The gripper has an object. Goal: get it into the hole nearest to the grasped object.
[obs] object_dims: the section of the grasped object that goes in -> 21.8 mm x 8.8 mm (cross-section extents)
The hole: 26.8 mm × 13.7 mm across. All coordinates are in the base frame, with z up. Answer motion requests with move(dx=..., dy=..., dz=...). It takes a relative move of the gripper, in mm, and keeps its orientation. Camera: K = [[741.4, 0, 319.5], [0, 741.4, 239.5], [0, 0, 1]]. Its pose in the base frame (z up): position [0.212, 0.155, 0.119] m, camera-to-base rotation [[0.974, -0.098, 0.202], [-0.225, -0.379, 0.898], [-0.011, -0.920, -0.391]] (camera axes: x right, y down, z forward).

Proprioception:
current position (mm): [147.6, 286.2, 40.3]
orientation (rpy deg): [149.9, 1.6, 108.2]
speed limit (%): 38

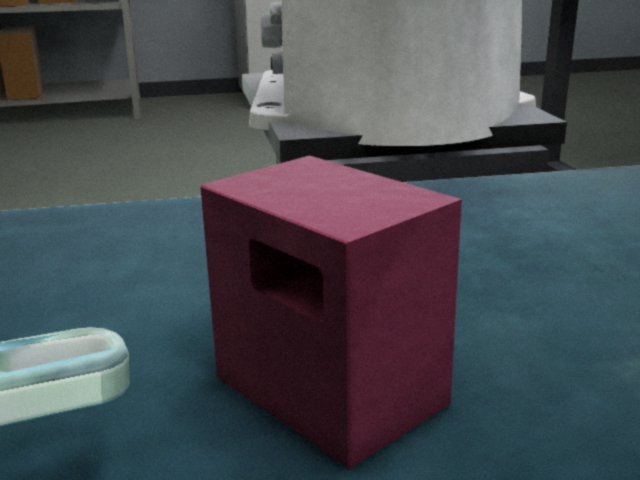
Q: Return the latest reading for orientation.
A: [149.9, 1.6, 108.2]
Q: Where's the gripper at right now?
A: [147.6, 286.2, 40.3]
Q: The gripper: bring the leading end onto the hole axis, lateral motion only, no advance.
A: move(dx=6.4, dy=-11.5, dz=11.9)
